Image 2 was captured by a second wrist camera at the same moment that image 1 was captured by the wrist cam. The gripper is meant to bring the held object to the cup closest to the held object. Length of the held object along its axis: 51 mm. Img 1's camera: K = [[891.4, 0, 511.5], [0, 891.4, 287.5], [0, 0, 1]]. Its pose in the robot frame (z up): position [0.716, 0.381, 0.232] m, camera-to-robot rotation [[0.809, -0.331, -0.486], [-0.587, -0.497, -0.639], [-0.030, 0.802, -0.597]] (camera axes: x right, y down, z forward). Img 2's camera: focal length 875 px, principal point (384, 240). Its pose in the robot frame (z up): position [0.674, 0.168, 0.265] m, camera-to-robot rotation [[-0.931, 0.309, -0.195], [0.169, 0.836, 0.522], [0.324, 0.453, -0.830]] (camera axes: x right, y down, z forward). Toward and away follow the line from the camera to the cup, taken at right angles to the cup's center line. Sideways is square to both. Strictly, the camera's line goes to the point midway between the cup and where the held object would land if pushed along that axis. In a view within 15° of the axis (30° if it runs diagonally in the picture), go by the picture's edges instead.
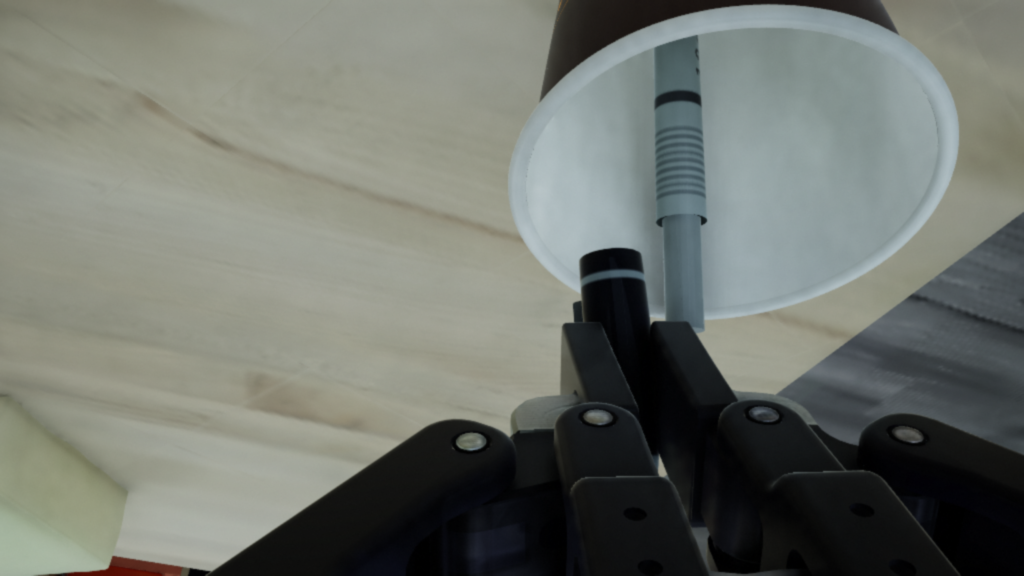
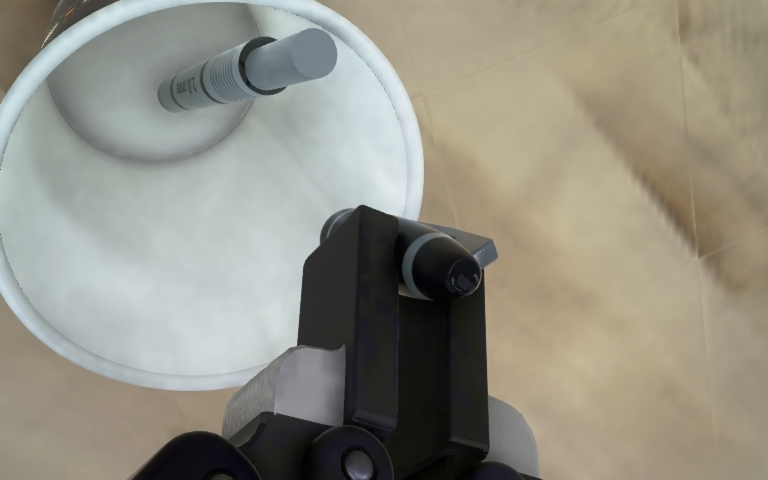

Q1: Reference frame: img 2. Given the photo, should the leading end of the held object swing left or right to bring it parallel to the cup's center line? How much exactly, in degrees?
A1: 11° right

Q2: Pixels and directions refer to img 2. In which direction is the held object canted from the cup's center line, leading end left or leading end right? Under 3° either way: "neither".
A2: Left

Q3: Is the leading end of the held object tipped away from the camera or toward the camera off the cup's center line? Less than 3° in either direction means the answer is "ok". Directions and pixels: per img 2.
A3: Away

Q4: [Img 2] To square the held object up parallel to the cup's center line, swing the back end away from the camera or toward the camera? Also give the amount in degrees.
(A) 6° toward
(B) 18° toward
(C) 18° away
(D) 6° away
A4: C

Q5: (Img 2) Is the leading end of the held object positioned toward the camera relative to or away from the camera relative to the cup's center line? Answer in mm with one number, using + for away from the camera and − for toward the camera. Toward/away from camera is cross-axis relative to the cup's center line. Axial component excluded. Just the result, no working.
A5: 13.1

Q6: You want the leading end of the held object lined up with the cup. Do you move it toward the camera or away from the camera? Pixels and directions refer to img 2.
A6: Toward

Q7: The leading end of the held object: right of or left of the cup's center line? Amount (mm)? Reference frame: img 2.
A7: 20.1 mm right
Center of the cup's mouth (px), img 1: (725, 197)
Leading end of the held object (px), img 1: (610, 257)
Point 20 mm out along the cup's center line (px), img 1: (737, 276)
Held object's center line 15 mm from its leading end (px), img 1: (617, 329)
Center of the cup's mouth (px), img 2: (218, 209)
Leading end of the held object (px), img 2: (349, 239)
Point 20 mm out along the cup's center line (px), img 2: (237, 257)
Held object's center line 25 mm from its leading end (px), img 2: (397, 255)
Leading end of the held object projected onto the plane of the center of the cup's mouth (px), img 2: (333, 214)
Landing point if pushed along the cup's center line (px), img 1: (608, 214)

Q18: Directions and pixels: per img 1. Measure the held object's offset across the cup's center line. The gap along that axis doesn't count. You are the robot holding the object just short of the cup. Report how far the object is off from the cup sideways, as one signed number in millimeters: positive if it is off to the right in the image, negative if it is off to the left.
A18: -24.0 mm

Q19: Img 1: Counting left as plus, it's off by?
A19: 24.0 mm

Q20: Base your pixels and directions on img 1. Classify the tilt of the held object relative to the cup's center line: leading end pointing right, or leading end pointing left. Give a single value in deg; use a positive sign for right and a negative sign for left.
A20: -1
